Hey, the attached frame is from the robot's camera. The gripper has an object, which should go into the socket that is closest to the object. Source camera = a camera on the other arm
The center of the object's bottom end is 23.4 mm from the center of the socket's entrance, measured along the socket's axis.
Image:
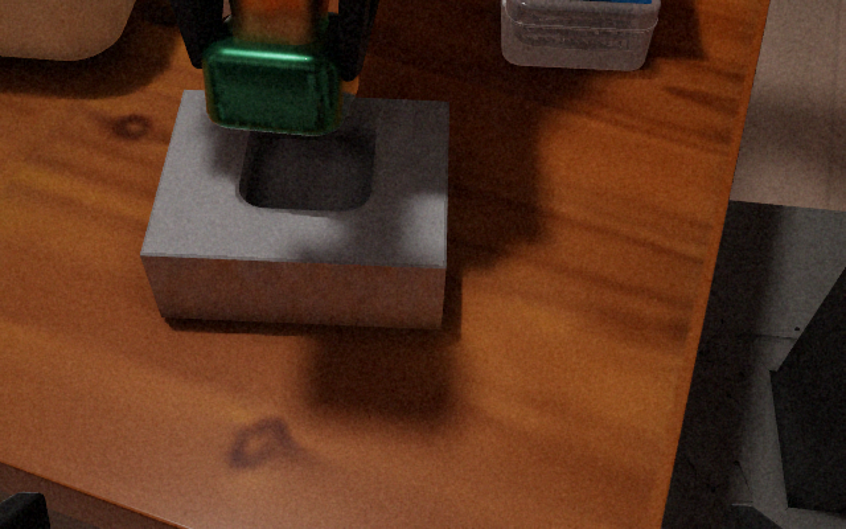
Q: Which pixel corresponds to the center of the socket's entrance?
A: [309, 160]
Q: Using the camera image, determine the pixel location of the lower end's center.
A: [285, 106]
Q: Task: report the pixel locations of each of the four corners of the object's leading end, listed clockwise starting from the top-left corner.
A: [240, 74], [361, 85], [336, 141], [201, 128]
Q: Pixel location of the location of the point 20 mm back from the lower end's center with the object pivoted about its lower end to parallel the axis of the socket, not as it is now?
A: [279, 54]
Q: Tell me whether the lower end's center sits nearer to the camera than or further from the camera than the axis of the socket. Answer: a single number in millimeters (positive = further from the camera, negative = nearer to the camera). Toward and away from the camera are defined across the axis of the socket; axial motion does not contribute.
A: +1
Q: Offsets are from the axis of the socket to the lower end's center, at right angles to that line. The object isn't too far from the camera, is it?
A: Yes, it is.
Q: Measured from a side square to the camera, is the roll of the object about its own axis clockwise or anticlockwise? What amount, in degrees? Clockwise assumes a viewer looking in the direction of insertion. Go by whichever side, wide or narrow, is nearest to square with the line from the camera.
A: clockwise, 15°
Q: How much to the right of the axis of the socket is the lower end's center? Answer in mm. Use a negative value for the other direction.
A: -6
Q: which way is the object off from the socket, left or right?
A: left
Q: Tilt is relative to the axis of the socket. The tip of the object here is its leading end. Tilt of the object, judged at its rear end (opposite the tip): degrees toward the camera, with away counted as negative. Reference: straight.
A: -18°
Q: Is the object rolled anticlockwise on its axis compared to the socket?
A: no
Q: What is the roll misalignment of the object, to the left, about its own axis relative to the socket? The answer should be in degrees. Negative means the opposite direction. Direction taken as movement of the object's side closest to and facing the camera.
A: +6
